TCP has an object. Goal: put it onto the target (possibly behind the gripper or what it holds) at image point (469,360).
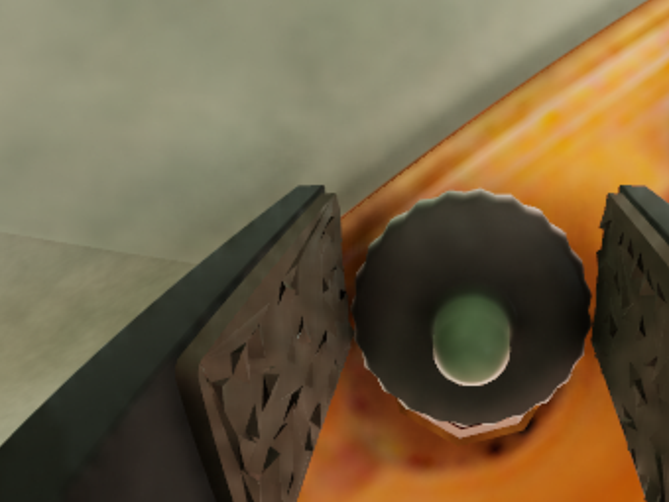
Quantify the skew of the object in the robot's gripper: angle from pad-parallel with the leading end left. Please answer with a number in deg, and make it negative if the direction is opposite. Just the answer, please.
0

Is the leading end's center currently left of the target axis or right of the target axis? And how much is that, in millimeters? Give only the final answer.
0.4 mm right

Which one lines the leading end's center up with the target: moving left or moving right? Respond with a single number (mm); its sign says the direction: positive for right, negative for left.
-0.4

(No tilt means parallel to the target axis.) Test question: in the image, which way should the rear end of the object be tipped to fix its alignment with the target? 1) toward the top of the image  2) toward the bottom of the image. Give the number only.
1

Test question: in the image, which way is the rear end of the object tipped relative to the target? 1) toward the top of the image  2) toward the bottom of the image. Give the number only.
2

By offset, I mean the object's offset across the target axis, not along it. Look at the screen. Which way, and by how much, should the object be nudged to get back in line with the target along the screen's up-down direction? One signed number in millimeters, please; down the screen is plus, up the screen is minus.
+9.9 mm

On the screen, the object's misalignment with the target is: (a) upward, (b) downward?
(a) upward

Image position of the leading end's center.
(471, 302)

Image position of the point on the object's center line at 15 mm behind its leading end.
(471, 332)

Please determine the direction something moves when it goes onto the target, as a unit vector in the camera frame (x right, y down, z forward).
[0.01, 0.07, 1.00]

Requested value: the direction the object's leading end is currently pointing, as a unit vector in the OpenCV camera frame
[-0.01, -0.20, 0.98]

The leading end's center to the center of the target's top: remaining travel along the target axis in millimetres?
Hard to tell when looking along the axis: roughly 4 to 15 mm. A side view would help.

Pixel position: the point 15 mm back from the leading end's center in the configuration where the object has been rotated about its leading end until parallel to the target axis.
(469, 301)

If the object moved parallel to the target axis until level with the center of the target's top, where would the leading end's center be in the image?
(472, 302)
